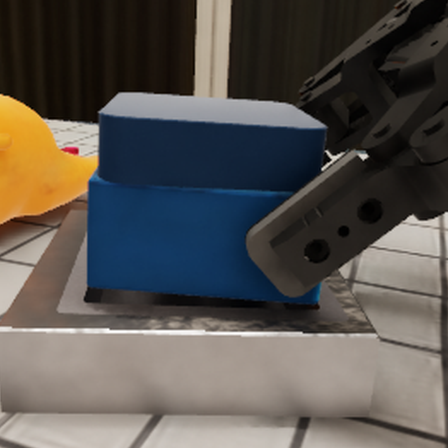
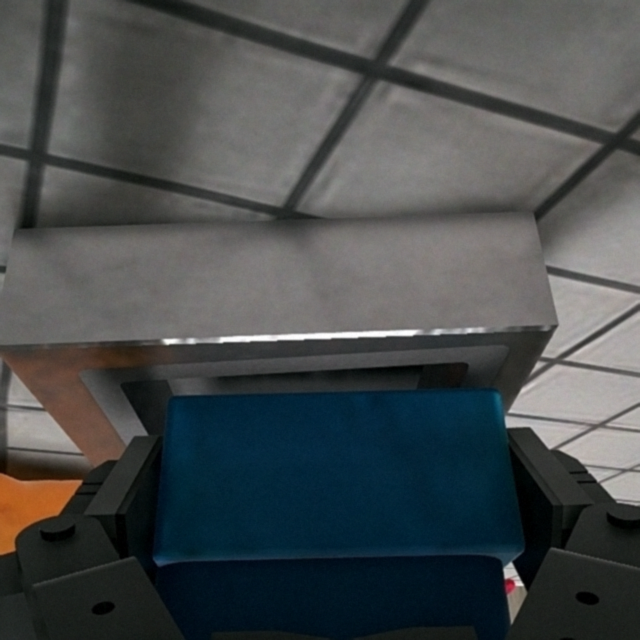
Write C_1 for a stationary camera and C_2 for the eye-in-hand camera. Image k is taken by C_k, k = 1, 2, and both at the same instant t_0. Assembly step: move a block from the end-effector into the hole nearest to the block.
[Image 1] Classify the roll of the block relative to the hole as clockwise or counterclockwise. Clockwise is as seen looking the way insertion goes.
clockwise

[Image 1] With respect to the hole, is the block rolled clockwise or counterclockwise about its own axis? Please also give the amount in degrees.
2° clockwise

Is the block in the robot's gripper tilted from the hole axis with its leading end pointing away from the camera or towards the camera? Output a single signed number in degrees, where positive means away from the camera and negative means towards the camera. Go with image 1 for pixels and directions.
-1

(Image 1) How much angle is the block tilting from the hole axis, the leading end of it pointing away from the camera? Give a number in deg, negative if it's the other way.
-1

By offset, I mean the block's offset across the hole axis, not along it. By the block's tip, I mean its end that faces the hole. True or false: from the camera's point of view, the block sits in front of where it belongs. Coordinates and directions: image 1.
True

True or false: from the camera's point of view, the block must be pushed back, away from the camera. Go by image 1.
True

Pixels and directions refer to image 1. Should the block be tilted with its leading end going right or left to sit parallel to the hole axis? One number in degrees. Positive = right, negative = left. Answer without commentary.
2

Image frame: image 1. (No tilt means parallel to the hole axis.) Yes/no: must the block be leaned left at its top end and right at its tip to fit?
yes

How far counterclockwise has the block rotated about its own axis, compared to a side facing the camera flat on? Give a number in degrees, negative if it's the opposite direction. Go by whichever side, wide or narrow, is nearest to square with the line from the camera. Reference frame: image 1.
1

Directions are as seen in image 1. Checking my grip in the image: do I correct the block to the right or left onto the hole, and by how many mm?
Left, 1.0 mm

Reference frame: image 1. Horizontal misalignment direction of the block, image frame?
right

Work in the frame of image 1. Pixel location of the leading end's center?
[200, 255]

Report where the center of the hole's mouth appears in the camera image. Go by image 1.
[196, 260]

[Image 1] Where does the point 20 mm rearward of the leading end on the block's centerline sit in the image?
[204, 198]

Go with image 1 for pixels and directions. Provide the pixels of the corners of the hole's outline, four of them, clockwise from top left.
[107, 224], [282, 228], [319, 309], [75, 305]

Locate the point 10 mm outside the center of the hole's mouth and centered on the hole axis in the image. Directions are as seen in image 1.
[197, 233]

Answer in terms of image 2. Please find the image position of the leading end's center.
[327, 450]

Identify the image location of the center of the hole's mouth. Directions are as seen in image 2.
[298, 433]

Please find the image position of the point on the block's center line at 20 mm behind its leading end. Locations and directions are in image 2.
[329, 536]

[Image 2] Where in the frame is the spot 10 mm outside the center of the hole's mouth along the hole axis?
[299, 474]

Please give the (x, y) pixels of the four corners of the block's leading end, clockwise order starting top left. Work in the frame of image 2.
[163, 386], [500, 385], [441, 494], [201, 497]

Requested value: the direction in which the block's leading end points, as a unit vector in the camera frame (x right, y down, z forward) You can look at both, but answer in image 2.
[-0.02, -0.86, 0.52]

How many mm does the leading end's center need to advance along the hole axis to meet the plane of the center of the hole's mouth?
4.7 mm

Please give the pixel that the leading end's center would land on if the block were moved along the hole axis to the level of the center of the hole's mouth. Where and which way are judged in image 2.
[326, 431]

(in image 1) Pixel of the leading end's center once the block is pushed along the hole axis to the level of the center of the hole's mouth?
[199, 268]

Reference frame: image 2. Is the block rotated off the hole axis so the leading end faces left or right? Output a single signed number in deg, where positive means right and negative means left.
1
